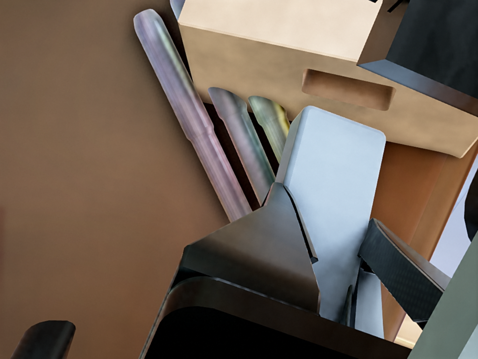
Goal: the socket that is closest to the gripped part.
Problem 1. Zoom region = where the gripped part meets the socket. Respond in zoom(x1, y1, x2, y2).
zoom(188, 0, 478, 290)
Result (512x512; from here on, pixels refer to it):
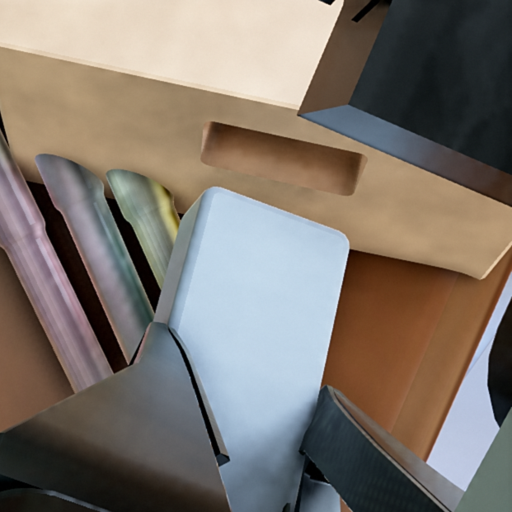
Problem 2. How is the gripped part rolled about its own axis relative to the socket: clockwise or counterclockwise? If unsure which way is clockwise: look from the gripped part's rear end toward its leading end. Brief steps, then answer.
Across its leading end, its midline runs from (195, 196) to (334, 247)
Matched to the socket, that would run from (191, 205) to (341, 238)
So it's rolled about 16° clockwise
Answer: clockwise
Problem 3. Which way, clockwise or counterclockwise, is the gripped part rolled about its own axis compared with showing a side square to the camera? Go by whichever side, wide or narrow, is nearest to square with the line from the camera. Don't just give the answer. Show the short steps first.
Across its leading end, its midline runs from (195, 196) to (334, 247)
Square to the camera, that would run from (191, 205) to (341, 238)
So it's rolled about 17° clockwise
Answer: clockwise
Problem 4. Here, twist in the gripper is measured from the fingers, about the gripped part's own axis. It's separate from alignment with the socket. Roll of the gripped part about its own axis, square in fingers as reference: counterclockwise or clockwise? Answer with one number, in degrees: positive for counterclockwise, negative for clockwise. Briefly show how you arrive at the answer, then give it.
Across its leading end, its midline runs from (195, 196) to (334, 247)
Square in the fingers, that would run from (195, 196) to (335, 246)
So it's rolled about 0°
Answer: 0
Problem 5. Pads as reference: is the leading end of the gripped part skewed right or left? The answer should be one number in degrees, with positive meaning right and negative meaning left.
-2
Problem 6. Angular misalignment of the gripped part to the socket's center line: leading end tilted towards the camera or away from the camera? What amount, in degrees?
0°
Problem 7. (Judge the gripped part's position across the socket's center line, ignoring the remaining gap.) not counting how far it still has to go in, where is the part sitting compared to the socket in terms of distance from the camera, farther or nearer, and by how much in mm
farther, 4.6 mm
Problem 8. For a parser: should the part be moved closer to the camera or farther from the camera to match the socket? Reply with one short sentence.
It should be moved closer to the camera.
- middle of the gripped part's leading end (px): (265, 221)
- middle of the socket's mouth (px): (280, 159)
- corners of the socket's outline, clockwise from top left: (204, 119), (369, 155), (352, 197), (199, 163)
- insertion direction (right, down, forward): [0.27, -0.91, 0.32]
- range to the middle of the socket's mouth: 17.2 cm
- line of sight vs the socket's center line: 60°
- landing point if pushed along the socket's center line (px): (278, 173)
